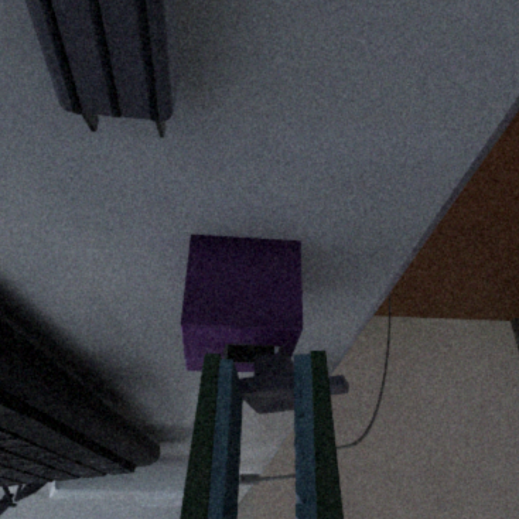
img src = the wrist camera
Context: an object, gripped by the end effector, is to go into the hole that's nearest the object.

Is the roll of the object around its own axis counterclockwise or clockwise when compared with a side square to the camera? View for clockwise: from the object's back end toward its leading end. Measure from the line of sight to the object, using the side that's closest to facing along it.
Counterclockwise
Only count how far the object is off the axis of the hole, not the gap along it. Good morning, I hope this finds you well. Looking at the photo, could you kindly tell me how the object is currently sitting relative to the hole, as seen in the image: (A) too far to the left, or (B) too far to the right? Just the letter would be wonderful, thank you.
B
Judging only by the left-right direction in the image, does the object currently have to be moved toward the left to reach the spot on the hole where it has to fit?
Yes
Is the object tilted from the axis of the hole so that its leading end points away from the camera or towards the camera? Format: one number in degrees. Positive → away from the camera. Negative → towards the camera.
+6
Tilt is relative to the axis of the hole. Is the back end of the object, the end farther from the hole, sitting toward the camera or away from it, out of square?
Toward the camera
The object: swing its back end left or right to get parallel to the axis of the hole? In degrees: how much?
1 deg right
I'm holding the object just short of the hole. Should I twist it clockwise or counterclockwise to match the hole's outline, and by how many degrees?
Clockwise, 24 degrees.
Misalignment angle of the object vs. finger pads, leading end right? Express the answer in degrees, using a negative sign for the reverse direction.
0
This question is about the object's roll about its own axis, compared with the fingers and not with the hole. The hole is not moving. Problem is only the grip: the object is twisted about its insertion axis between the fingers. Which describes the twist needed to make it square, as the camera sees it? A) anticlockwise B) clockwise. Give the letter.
B
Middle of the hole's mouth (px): (252, 354)
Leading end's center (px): (275, 360)
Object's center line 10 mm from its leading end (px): (274, 396)
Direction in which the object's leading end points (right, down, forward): [-0.03, -0.78, 0.63]
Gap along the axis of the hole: 1.8 mm
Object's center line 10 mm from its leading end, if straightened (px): (275, 398)
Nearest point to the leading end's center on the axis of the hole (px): (252, 360)
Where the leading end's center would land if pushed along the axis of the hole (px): (275, 354)
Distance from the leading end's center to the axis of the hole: 6.3 mm
